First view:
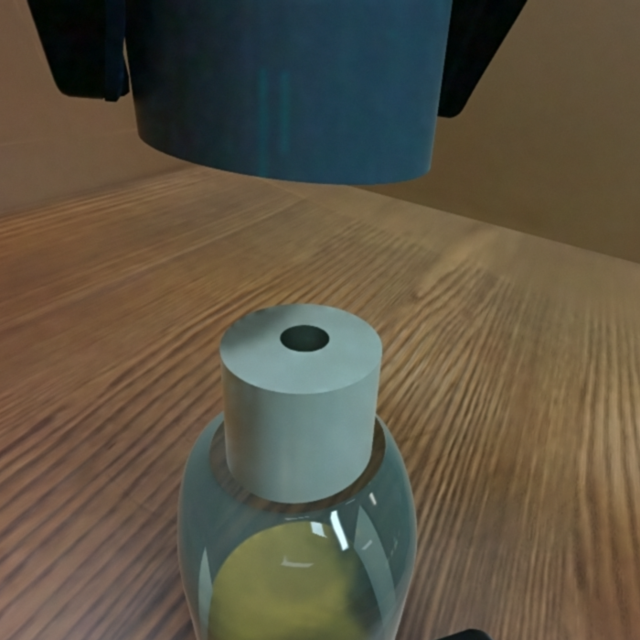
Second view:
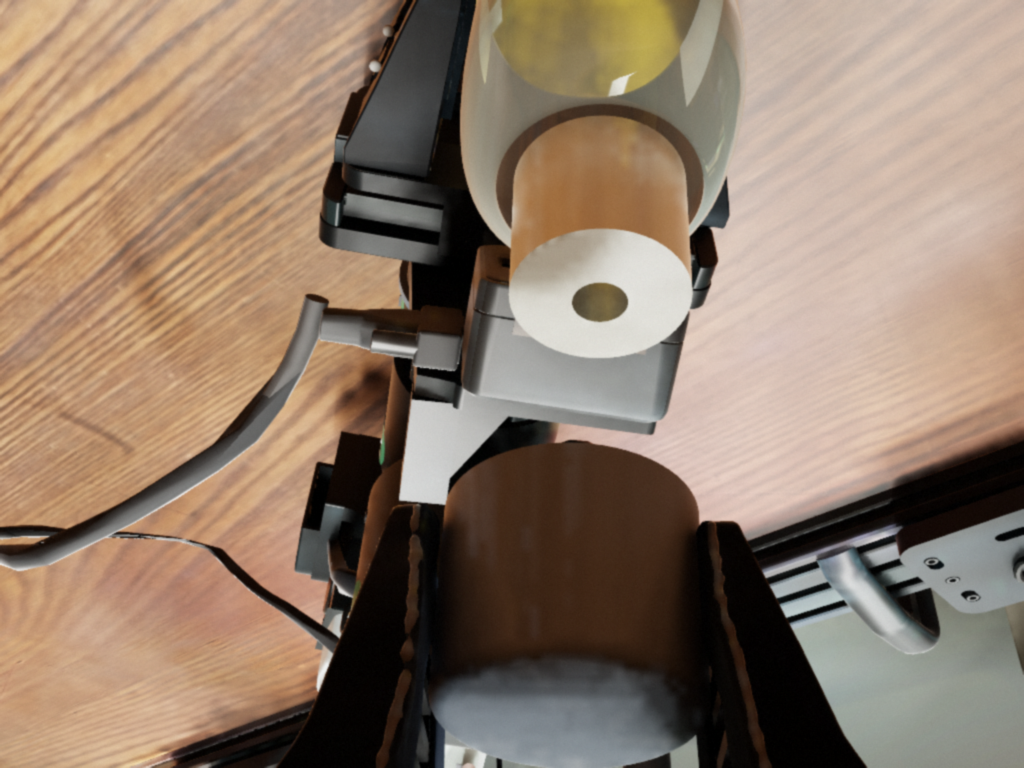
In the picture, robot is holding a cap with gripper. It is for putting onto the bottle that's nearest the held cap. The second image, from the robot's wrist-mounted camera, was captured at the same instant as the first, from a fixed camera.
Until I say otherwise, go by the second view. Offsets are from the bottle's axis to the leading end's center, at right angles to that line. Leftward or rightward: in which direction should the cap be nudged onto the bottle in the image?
Rightward

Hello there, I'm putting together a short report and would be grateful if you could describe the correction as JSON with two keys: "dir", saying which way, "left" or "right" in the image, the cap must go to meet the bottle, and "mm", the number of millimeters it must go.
{"dir": "right", "mm": 4}

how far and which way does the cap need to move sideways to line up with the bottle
4 mm right

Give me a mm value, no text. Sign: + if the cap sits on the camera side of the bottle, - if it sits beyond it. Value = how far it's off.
-6
